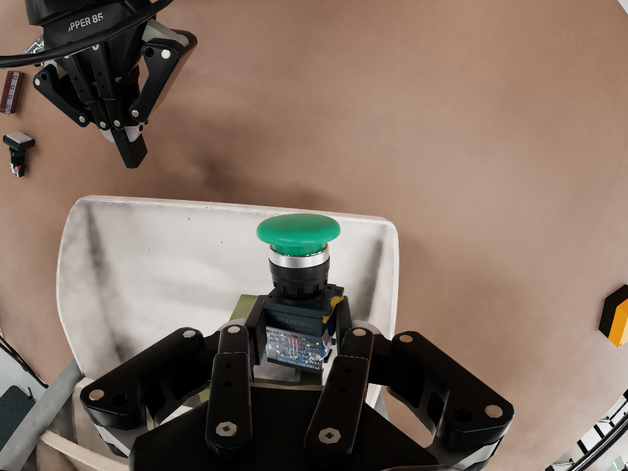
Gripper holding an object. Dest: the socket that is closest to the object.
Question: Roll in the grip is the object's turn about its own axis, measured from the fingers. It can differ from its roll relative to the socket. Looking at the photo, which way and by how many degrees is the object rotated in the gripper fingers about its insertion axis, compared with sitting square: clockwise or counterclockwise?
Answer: clockwise, 17°

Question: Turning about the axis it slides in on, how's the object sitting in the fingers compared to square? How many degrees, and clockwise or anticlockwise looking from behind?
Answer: 17 degrees clockwise

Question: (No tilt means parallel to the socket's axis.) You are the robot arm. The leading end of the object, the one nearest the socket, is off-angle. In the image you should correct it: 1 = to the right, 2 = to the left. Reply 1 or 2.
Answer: 2

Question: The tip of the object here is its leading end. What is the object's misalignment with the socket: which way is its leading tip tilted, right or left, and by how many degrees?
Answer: Right, 5 degrees

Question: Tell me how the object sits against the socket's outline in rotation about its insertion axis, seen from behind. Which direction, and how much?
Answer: Clockwise, 17 degrees

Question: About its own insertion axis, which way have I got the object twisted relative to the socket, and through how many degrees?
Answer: Clockwise, through 17 degrees.

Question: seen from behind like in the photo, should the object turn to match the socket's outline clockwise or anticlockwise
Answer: anticlockwise

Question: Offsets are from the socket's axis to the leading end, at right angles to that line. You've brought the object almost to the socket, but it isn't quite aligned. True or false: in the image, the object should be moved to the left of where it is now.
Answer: True

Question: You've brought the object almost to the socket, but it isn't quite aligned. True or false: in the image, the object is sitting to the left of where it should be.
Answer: False

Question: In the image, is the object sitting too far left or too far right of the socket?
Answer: Right
